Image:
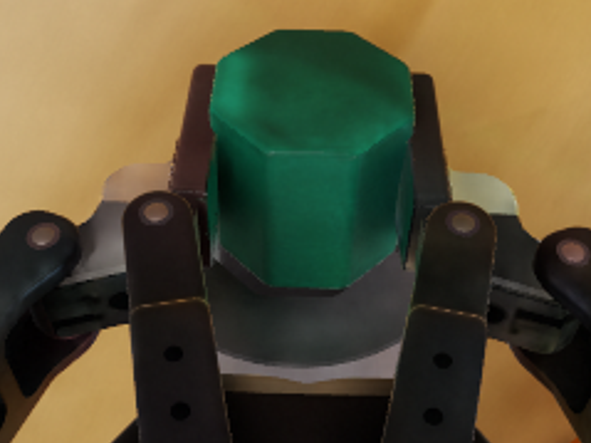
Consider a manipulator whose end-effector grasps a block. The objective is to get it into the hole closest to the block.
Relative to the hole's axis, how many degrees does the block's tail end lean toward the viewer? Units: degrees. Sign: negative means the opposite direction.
1
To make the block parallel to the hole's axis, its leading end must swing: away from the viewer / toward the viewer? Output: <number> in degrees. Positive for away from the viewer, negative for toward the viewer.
-1
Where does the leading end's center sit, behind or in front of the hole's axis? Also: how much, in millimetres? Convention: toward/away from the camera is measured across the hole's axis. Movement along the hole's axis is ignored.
In front, 1.8 mm
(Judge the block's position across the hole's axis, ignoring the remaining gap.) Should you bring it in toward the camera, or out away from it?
Out away from it
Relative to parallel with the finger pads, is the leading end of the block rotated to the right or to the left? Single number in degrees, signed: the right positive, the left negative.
1
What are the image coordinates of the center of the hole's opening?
[298, 228]
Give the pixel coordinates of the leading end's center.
[308, 221]
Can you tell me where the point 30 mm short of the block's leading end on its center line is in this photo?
[311, 115]
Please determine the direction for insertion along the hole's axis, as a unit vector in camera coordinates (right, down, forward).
[-0.02, 0.78, 0.63]
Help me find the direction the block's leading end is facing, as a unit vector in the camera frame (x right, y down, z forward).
[-0.03, 0.77, 0.64]
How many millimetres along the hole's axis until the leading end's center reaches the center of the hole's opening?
4.1 mm
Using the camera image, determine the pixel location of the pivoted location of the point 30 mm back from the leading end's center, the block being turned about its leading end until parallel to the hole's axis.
[310, 114]
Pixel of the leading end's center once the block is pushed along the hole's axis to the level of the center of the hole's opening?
[307, 234]
